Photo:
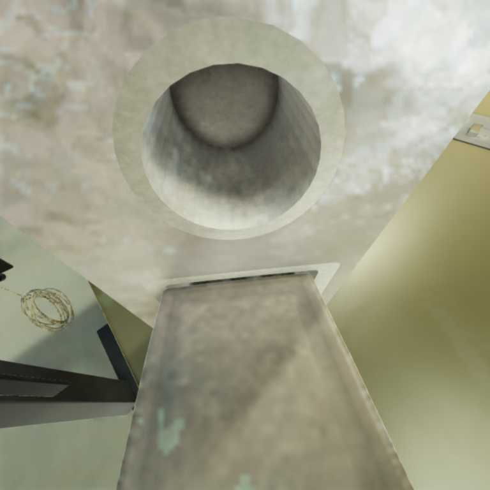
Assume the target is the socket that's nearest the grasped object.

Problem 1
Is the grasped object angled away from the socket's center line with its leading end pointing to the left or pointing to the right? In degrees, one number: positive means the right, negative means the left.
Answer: -1
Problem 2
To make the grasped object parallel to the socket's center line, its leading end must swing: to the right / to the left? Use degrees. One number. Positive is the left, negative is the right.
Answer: -1
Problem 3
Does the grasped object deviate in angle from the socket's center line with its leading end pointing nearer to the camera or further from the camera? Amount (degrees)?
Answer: Further, 13°
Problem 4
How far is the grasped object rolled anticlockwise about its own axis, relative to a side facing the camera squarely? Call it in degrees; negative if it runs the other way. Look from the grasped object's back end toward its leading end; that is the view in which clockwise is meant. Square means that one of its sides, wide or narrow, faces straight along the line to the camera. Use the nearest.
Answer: 0
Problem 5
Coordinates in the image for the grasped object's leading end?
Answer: [240, 303]
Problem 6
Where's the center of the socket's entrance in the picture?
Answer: [244, 295]
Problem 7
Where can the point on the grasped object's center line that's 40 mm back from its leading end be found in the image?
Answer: [256, 450]
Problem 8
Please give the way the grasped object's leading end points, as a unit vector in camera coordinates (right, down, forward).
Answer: [-0.11, -0.64, 0.76]
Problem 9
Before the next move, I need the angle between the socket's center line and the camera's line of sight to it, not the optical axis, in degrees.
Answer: 67°
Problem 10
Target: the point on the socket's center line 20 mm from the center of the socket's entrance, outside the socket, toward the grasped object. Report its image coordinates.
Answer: [250, 352]
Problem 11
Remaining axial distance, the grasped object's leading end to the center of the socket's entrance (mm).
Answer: 3 mm
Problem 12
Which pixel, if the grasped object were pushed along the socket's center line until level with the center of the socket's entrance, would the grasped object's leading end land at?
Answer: [240, 294]
